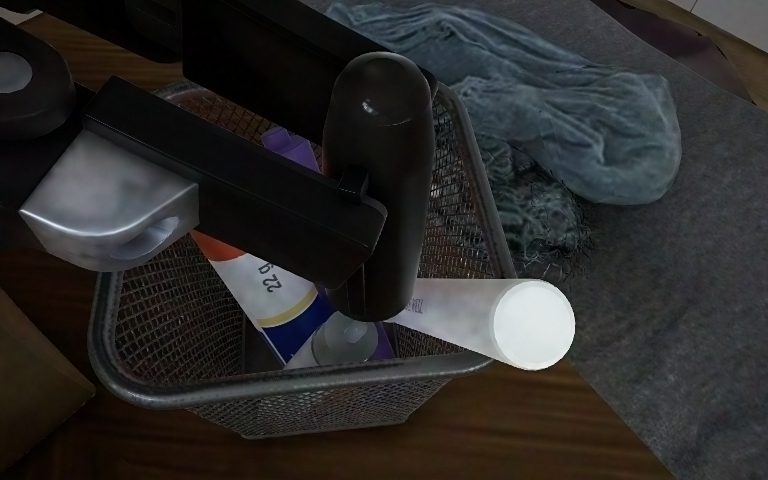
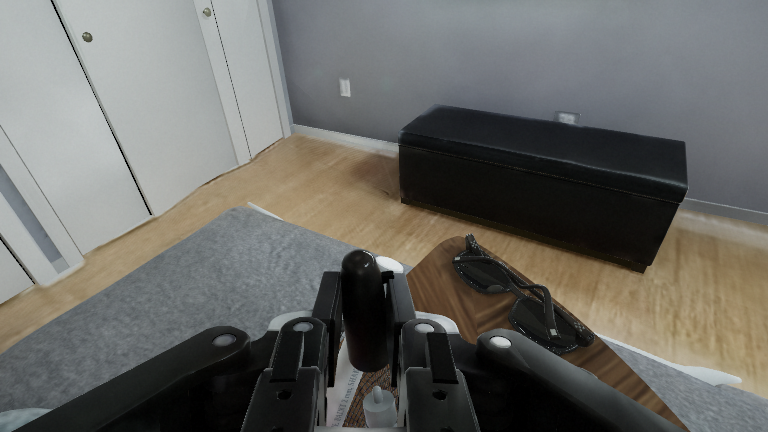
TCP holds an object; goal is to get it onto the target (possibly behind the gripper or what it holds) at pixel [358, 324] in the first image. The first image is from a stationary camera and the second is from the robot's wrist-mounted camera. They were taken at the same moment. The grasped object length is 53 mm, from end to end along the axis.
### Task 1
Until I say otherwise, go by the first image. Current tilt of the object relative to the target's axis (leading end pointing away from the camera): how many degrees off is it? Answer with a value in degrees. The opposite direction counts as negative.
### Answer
1

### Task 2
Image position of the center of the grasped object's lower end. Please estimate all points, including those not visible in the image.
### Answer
(369, 280)

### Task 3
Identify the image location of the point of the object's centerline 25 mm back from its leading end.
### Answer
(374, 208)

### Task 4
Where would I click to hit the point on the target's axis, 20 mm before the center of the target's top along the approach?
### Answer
(359, 283)

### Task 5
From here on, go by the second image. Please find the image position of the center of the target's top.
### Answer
(376, 388)

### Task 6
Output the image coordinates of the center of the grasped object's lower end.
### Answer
(370, 353)

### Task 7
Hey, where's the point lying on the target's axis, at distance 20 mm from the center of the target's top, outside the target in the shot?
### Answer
(371, 360)

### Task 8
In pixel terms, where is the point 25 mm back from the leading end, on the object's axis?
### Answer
(365, 311)

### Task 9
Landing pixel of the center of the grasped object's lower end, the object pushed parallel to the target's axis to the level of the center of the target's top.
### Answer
(375, 384)

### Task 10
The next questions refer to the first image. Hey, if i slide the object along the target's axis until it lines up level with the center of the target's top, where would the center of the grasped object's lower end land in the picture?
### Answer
(367, 326)

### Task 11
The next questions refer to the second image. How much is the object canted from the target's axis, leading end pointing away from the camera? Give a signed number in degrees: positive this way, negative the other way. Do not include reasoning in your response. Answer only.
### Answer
0
